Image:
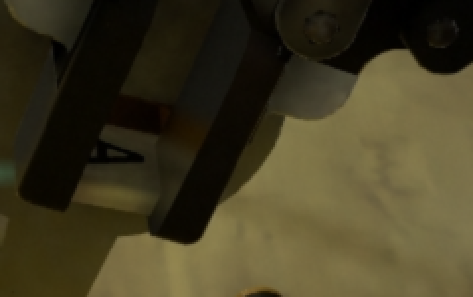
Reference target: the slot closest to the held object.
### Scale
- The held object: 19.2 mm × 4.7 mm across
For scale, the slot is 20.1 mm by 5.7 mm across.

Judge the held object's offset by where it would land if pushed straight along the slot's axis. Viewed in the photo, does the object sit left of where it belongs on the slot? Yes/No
Yes

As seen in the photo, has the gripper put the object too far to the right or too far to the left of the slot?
It has put it too far to the left.

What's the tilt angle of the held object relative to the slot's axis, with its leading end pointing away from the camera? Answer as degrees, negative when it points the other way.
6

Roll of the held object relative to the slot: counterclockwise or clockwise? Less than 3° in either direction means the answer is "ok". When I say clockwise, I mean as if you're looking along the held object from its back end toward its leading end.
ok

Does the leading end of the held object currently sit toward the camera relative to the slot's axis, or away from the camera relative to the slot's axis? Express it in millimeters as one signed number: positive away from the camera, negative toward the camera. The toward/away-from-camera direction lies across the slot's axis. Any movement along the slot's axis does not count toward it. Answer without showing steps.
3

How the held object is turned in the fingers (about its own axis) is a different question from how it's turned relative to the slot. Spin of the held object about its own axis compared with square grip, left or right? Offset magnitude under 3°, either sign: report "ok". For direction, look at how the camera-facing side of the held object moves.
Left

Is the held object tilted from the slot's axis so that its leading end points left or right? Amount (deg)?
0°

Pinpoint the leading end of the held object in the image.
[107, 133]

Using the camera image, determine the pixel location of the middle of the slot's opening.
[109, 108]

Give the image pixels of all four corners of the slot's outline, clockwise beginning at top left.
[53, 81], [172, 108], [162, 133], [44, 108]

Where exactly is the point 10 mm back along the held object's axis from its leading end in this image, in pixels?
[109, 165]

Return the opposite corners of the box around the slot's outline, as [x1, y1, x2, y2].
[44, 81, 172, 133]

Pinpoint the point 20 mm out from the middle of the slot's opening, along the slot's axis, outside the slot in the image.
[114, 183]

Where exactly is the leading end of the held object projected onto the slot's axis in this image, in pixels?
[110, 119]
